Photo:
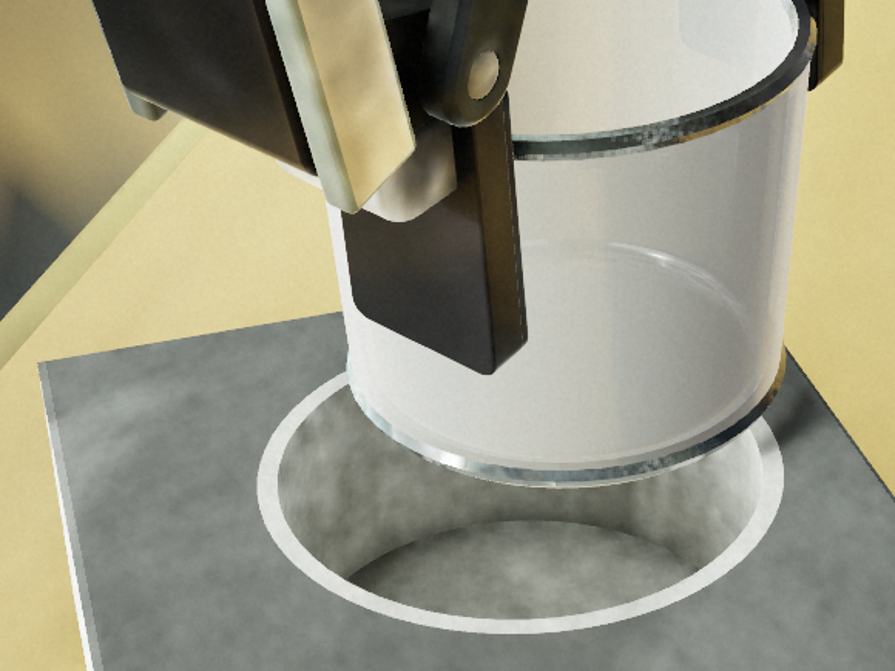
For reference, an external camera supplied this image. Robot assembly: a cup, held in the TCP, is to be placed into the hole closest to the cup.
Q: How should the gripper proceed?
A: Shift the cup 7 mm left and 20 mm closer to the camera. Then push it straight in.
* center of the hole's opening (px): (517, 467)
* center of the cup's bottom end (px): (564, 372)
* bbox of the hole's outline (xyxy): [278, 339, 762, 619]
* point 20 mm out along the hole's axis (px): (511, 332)
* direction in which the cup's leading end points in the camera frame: [0.08, 0.87, 0.49]
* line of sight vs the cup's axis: 57°

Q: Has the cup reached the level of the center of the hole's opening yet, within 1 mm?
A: yes
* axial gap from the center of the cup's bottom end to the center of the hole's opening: 1 mm
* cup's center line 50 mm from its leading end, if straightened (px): (554, 31)
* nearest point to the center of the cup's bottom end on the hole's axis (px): (517, 461)
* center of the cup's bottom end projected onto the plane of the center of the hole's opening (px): (564, 377)
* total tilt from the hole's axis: 1°
